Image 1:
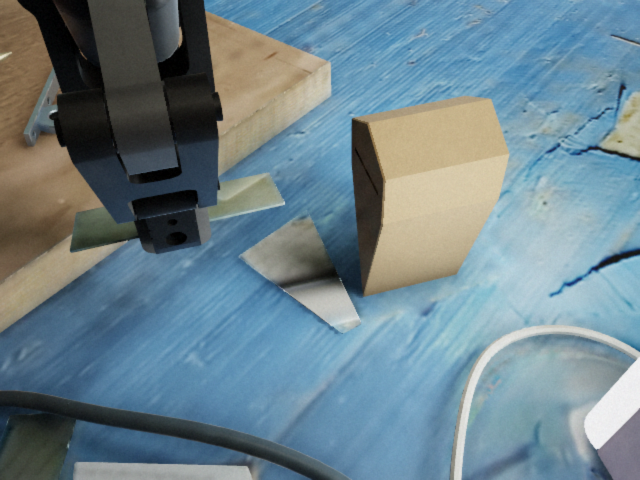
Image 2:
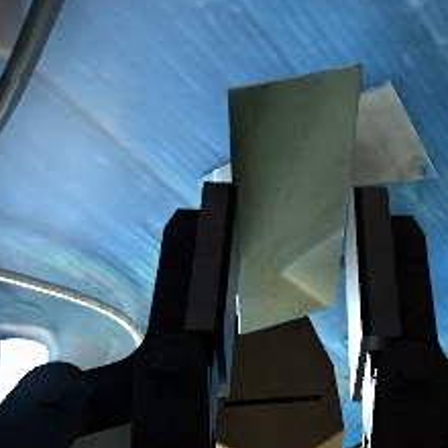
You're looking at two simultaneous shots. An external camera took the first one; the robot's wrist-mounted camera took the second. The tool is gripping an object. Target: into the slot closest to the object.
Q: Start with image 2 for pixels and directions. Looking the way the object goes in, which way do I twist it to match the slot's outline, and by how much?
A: Clockwise, 14°

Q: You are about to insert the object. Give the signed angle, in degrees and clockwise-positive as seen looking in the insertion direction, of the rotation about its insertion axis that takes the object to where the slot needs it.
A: +14°

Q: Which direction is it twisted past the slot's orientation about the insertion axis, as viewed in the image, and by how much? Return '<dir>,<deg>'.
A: counterclockwise,14

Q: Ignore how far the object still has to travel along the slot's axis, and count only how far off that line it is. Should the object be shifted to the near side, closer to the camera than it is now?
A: Yes

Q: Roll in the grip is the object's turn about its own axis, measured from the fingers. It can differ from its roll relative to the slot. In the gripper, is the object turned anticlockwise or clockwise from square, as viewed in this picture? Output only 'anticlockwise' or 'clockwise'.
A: anticlockwise

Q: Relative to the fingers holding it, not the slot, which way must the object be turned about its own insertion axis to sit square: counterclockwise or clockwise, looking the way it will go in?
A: Clockwise

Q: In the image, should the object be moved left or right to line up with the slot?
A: Left
